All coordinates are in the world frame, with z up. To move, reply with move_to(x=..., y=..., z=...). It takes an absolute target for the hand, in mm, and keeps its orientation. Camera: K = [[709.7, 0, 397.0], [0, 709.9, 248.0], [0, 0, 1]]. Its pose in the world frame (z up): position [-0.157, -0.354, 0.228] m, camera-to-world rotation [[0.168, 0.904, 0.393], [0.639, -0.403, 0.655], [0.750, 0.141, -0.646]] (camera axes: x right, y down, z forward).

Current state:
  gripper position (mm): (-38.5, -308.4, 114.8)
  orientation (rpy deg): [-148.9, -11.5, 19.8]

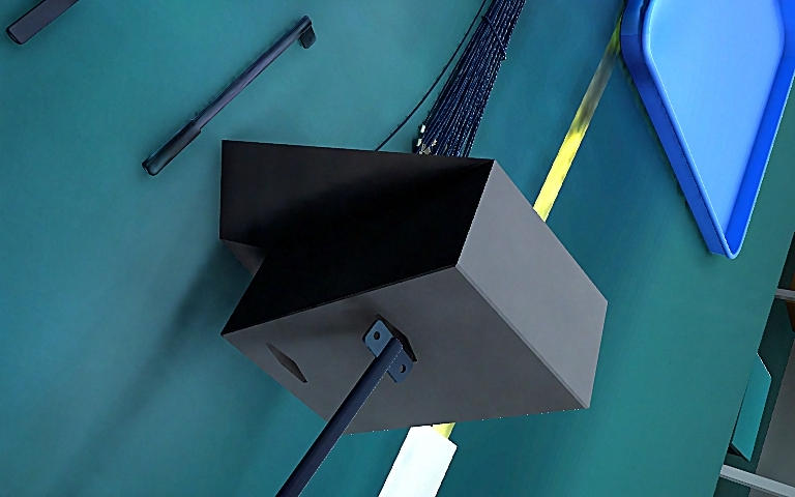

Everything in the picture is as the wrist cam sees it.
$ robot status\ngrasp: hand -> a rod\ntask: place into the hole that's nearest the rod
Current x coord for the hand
-38.5
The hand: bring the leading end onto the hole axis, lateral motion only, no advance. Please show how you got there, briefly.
Now at (-38.5, -308.4, 114.8)
Move by (5.8, 1.0, -4.3)
x: -38.5 + 5.8 = -32.7
y: -308.4 + 1.0 = -307.4
z: 114.8 - 4.3 = 110.5
Final answer: move_to(x=-32.7, y=-307.4, z=110.5)
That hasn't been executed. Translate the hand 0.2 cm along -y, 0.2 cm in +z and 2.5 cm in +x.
move_to(x=-13.5, y=-310.4, z=116.8)
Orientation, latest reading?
[-148.9, -11.5, 19.8]
